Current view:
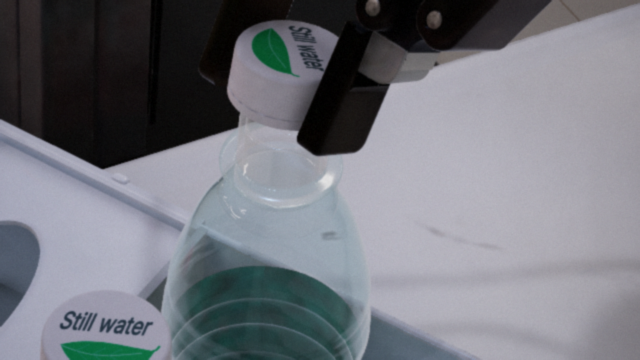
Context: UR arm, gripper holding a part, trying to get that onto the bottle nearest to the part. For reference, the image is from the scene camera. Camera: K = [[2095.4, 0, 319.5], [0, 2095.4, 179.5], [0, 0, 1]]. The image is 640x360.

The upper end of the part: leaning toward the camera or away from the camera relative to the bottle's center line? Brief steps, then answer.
If it were straight, the part would be seen about 48° from end-on
It's seen about 57° from end-on
Its upper end leans 57 - 48 = 9° away from the camera, so its bottom points toward the camera
So: Away

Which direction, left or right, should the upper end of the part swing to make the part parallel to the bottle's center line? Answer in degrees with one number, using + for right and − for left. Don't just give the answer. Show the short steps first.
Bottom at [286, 97]
10 mm back along its center line: [291, 66]
If it were straight, that would be at [289, 69]
The difference has a component of 1.6 px right
At about 3.71 px/mm, that's 1.6 / 3.71 = 0.4 mm
Its upper end leans asin(0.4 / 10) = 2° that way, so its bottom points left
So: -2

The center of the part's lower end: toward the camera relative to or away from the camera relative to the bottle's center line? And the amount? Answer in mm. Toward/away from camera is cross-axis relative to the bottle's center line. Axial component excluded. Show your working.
Bottom at [286, 97], bottle at [285, 119]
Gap along the axis ≈ 6.8 mm
Pushed straight on, it lands at [285, 115]
Its miss has a component of 4.4 px away from the camera
Scale that way ≈ 2.45 px/mm
Offset = 4.4 / 2.45 = 1.8 mm
So: Away, 1.8 mm
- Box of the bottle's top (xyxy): [239, 89, 331, 151]
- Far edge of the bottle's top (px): [288, 88]
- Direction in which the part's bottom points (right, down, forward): [-0.14, 0.81, 0.58]
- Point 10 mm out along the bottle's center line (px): [288, 92]
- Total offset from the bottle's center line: 1.8 mm
